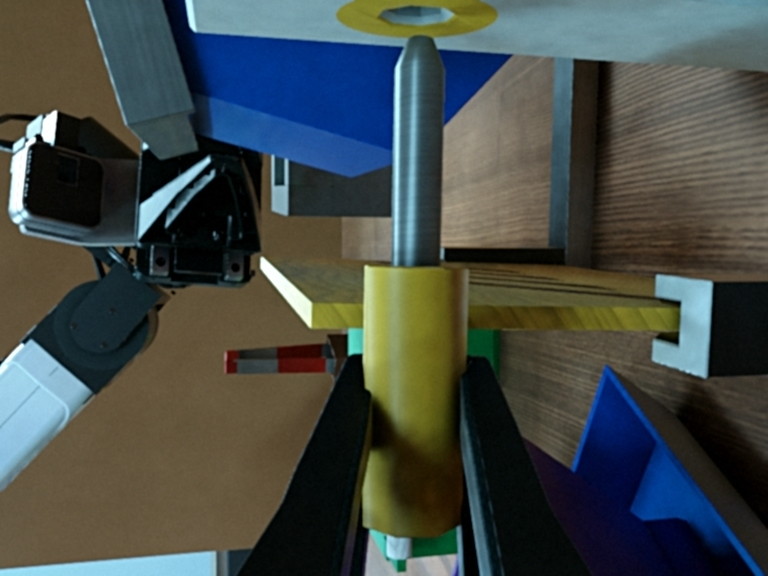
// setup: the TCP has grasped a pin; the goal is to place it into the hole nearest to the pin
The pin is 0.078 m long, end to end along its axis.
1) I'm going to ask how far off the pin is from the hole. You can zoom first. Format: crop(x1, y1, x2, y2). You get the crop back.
crop(240, 0, 510, 270)
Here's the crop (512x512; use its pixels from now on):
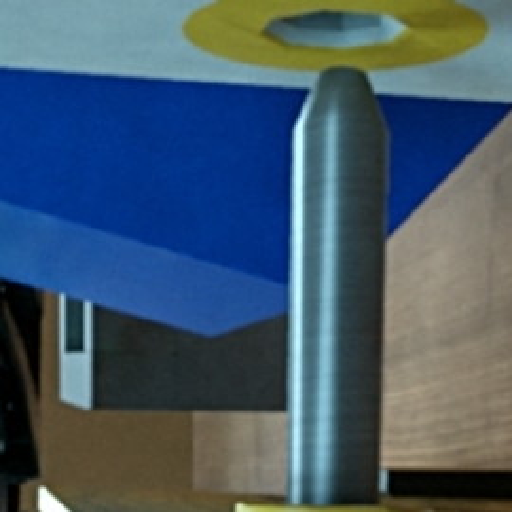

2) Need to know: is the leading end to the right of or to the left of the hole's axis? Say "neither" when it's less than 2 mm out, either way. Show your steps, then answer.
Leading end at x=342, y=71, hole at x=334, y=33
Gap along the axis ≈ 3.7 mm
Pushed straight in, it lands at x=343, y=26
Its miss has a component of 8.5 px to the right
Scale that way ≈ 11.89 px/mm
Offset = 8.5 / 11.89 = 0.7 mm
Answer: neither

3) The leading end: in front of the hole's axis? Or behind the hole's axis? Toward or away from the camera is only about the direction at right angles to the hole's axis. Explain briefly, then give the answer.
Leading end at x=342, y=71, hole at x=334, y=33
Gap along the axis ≈ 3.7 mm
Pushed straight in, it lands at x=343, y=26
Its miss has a component of 6.8 px toward the viewer
Scale that way ≈ 3.44 px/mm
Offset = 6.8 / 3.44 = 2.0 mm
Answer: In front
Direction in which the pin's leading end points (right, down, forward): [0.02, -1.00, -0.06]
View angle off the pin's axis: 74°
